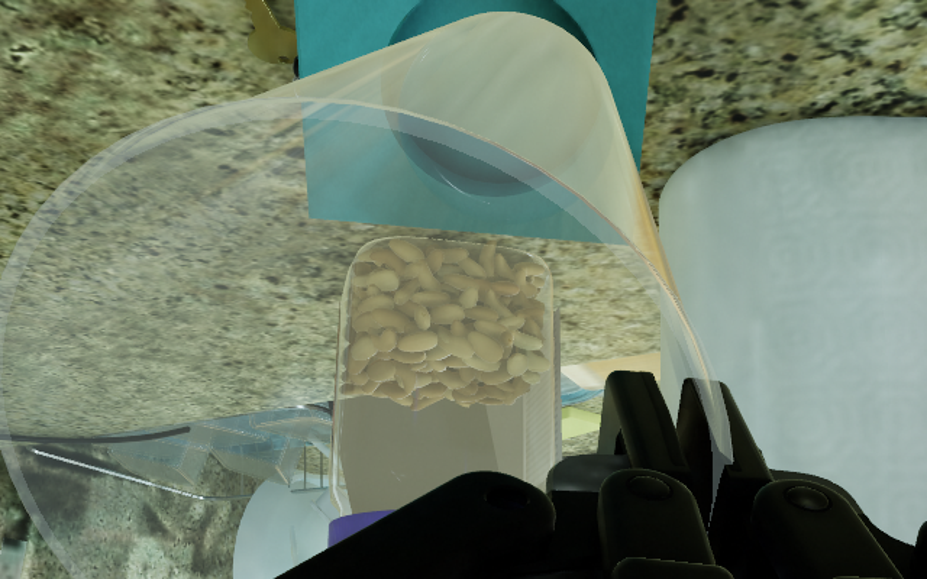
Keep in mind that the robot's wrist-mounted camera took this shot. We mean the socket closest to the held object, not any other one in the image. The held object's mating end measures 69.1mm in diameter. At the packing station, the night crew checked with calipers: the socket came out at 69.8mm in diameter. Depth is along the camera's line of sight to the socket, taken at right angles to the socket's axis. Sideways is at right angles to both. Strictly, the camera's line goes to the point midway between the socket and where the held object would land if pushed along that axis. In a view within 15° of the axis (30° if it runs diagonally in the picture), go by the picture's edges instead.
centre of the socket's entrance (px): [489, 93]
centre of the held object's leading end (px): [506, 117]
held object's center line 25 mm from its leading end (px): [495, 142]
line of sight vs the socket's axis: 19.0°
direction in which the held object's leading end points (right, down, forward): [0.17, -0.44, 0.88]
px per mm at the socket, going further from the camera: 3.1
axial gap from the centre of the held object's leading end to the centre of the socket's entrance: 2.4 mm
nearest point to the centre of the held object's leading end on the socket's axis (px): [487, 95]
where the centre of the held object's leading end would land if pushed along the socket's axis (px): [507, 114]

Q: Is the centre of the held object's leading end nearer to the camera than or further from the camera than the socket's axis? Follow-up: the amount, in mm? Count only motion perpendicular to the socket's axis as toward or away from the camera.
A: 3.5 mm further

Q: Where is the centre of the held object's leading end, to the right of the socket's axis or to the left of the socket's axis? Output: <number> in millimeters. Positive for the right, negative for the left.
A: 8.3

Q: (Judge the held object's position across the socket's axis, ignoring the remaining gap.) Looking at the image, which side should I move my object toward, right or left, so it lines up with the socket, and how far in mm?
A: Left, 8.3 mm

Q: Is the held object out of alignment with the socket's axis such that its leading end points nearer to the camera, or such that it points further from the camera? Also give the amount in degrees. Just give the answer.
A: 1.3° further
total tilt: 1.3°
